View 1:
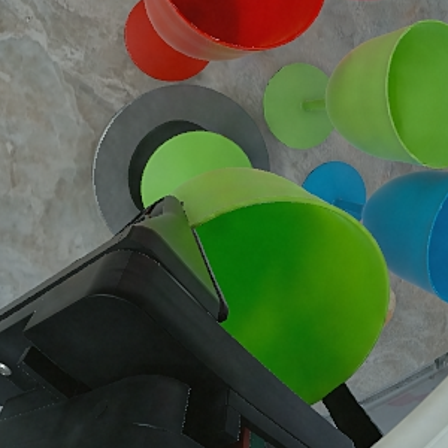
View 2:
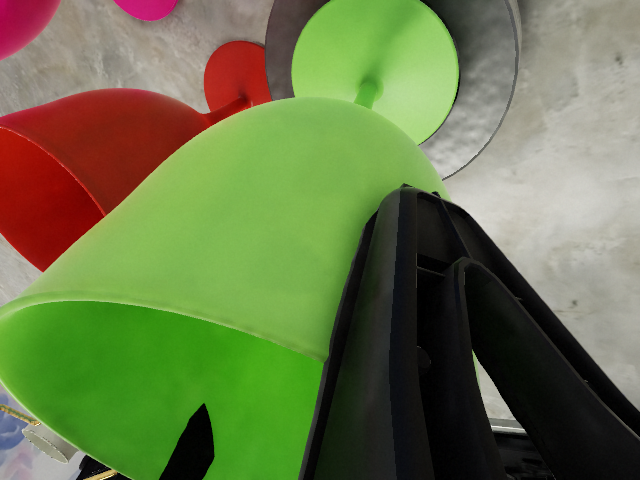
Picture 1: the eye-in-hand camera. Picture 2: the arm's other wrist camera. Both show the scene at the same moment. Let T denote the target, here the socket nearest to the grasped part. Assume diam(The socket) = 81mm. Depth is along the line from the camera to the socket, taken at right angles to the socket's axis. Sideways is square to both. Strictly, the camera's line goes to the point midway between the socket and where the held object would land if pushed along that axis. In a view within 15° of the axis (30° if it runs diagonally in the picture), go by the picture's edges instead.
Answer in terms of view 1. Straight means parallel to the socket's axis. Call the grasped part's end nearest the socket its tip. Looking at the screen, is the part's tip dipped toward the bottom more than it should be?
No
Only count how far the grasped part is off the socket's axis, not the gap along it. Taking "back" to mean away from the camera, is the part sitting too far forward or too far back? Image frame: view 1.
too far back
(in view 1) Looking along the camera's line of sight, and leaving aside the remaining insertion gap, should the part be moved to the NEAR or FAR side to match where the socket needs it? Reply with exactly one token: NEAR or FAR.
NEAR
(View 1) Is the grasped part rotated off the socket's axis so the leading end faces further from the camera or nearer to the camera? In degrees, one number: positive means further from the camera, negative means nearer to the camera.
4
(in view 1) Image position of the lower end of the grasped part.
(198, 188)
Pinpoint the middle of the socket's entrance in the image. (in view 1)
(185, 176)
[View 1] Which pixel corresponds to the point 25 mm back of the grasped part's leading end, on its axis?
(204, 198)
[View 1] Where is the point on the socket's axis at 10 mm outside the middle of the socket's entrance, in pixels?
(189, 178)
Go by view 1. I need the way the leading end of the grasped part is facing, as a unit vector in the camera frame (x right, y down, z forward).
[-0.18, -0.17, 0.97]
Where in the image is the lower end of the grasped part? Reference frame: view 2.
(371, 82)
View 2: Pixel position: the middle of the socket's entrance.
(376, 79)
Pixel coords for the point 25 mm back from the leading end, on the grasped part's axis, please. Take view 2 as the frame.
(362, 105)
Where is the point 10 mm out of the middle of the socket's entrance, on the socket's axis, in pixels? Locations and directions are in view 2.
(370, 84)
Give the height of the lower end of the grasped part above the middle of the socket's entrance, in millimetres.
22 mm
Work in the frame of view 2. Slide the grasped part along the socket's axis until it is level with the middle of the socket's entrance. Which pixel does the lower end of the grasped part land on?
(385, 69)
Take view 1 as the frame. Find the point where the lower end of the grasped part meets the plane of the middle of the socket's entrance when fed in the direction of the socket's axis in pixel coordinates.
(190, 184)
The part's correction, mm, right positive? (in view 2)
-4 mm
